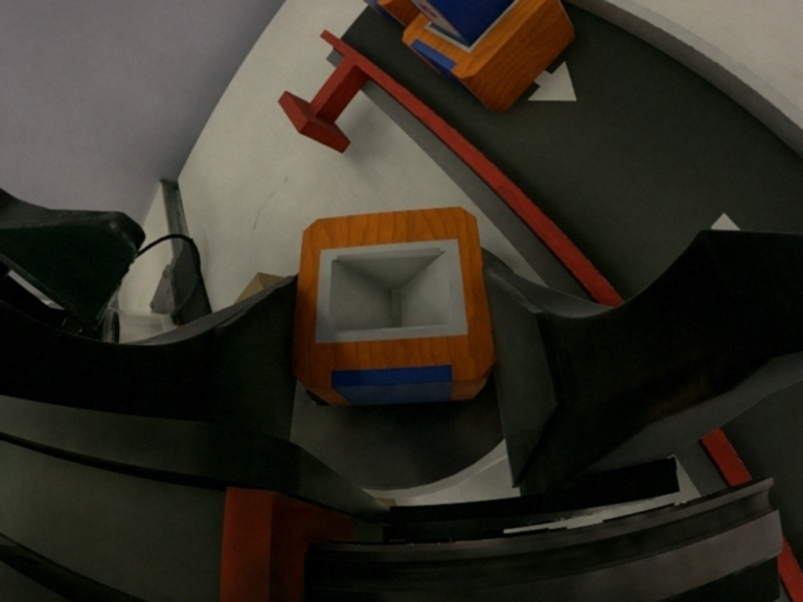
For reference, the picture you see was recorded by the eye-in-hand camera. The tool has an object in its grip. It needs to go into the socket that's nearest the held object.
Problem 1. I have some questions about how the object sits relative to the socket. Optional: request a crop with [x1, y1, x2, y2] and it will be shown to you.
[200, 170, 580, 550]
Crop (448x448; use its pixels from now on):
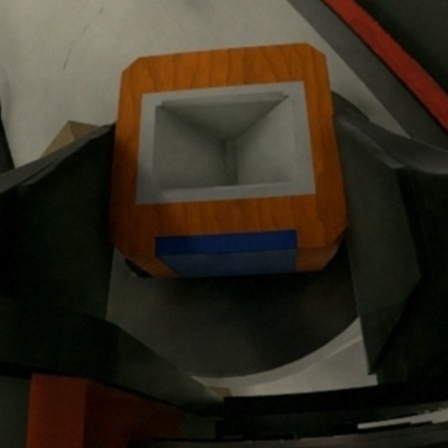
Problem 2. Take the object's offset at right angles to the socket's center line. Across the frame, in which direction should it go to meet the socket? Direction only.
left
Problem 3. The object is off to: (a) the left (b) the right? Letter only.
b
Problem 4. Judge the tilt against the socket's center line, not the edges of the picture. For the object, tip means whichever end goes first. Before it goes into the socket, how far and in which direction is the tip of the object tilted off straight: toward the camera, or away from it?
12° away from the camera
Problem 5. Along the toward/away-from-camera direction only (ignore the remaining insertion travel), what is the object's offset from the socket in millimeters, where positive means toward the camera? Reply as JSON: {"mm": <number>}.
{"mm": 3.6}
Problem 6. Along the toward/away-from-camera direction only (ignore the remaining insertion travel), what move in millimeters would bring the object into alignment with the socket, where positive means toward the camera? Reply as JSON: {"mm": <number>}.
{"mm": -3.6}
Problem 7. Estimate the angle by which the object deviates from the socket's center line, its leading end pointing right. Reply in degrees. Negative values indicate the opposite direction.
0
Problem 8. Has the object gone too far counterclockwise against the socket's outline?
Yes
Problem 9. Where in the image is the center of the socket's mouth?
[222, 195]
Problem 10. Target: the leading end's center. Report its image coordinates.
[234, 182]
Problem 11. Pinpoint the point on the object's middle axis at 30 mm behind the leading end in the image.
[223, 143]
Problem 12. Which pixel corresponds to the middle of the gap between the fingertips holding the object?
[223, 109]
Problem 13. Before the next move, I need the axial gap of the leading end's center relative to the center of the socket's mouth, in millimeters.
10.6 mm
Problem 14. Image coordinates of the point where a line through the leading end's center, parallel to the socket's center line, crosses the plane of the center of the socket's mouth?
[239, 199]
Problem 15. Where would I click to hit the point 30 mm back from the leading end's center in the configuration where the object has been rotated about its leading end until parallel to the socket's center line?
[216, 125]
